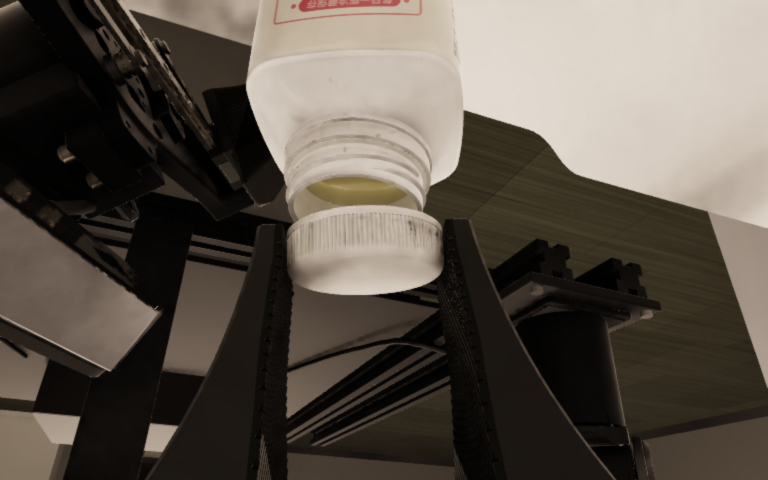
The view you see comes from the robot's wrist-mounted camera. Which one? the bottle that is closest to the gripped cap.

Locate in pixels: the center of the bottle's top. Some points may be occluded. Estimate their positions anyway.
[355, 213]
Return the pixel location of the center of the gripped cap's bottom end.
[364, 234]
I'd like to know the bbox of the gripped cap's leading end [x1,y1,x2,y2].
[287, 204, 441, 257]
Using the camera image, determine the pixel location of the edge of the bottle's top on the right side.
[423, 217]
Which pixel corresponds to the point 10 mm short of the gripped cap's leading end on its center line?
[366, 271]
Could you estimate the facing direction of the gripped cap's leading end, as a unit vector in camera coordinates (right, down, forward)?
[-0.04, -0.94, 0.33]
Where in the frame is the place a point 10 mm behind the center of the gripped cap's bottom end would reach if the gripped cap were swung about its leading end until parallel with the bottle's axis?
[363, 269]
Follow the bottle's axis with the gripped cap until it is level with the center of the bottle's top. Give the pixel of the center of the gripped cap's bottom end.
[365, 215]
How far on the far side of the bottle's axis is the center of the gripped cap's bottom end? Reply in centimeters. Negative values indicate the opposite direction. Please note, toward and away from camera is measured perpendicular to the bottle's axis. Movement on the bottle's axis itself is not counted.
0.06
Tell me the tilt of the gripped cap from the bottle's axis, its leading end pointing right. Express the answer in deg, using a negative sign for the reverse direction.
-5
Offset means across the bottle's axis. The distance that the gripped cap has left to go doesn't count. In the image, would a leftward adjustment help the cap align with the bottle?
Yes
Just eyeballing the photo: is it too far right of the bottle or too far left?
It's too far right.
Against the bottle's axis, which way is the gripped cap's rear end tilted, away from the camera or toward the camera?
Away
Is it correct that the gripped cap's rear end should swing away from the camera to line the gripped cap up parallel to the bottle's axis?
No
